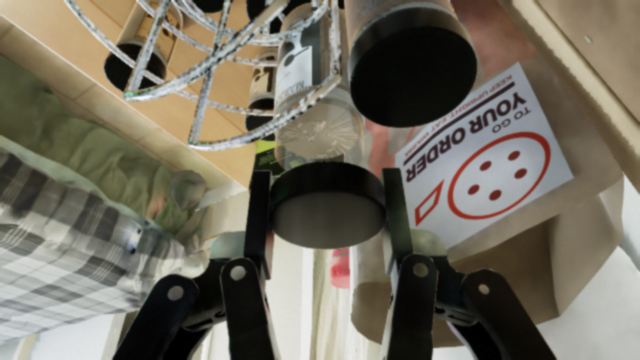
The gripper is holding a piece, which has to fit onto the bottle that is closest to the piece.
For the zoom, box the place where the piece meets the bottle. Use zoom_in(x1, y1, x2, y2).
zoom_in(220, 20, 460, 260)
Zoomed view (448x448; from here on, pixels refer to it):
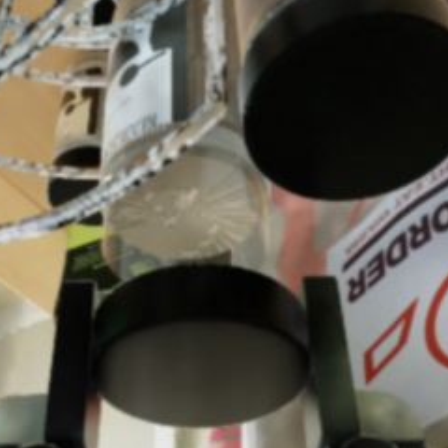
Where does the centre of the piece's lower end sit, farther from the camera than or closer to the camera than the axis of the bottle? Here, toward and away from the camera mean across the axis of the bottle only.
Closer
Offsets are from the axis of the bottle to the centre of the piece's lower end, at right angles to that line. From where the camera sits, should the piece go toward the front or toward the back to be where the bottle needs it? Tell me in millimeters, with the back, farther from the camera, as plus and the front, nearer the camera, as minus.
+2.9 mm
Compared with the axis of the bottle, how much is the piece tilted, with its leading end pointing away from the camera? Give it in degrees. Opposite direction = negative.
0
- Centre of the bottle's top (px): (185, 212)
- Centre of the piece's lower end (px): (199, 329)
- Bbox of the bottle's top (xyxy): [110, 155, 260, 259]
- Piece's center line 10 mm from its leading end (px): (200, 370)
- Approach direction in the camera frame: [-0.01, -0.81, 0.59]
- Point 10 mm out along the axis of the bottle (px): (185, 243)
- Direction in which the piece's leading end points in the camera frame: [-0.01, -0.80, 0.60]
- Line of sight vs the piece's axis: 56°
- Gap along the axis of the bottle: 36.7 mm
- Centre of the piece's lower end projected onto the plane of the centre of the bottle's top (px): (195, 203)
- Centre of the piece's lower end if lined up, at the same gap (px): (187, 337)
